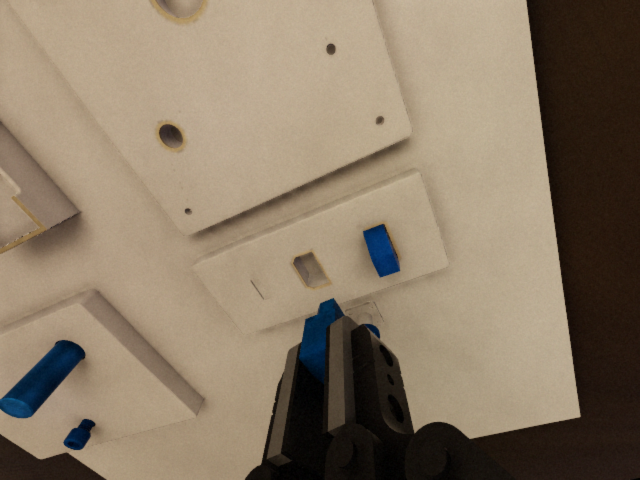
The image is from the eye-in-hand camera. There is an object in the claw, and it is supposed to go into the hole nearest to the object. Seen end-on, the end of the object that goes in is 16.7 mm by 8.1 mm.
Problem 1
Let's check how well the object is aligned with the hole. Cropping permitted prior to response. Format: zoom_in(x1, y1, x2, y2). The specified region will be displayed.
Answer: zoom_in(260, 220, 390, 350)
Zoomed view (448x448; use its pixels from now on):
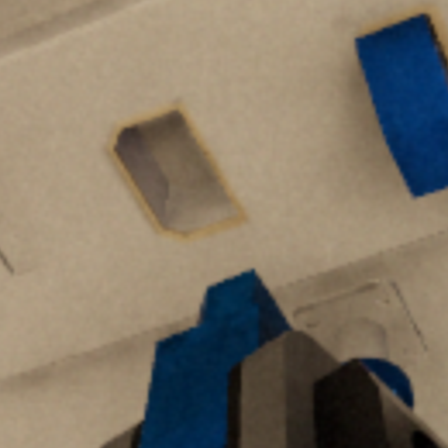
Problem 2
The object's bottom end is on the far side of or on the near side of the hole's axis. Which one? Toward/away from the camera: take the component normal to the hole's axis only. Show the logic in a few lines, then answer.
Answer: Leading end at [257, 333], hole at [174, 178]
Gap along the axis ≈ 34.0 mm
Pushed straight in, it lands at [258, 164]
Its miss has a component of 19.6 px to the near side
Scale that way ≈ 5.91 px/mm
Offset = 19.6 / 5.91 = 3.3 mm
So: near side
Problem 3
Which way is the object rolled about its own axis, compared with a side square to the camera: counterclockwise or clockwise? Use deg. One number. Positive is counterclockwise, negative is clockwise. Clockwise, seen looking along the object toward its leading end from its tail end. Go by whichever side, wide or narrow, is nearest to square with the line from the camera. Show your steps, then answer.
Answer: Across its leading end, its midline runs from [226, 345] to [289, 321]
Square to the camera, that would run from [222, 331] to [292, 335]
So it's rolled about 30° counterclockwise
So: +30
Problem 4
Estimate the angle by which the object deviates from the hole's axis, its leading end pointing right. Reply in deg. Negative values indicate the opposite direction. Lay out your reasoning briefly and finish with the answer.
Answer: Leading end at [257, 333]
10 mm back along its center line: [254, 399]
If it were straight, that would be at [257, 400]
The difference has a component of 2.5 px left
At about 9.63 px/mm, that's 2.5 / 9.63 = 0.3 mm
Its tail end leans asin(0.3 / 10) = 2° that way, so its leading end points right
So: +2
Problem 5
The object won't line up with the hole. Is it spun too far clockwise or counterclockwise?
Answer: It's spun 3° too far counterclockwise.
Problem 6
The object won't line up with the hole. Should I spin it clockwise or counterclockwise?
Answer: Spin it 3° clockwise.
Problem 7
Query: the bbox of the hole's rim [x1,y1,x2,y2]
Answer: [115, 113, 237, 234]
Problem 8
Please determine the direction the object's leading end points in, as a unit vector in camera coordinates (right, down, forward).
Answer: [0.07, -0.47, 0.88]
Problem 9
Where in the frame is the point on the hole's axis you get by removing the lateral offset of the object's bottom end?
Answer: [153, 348]
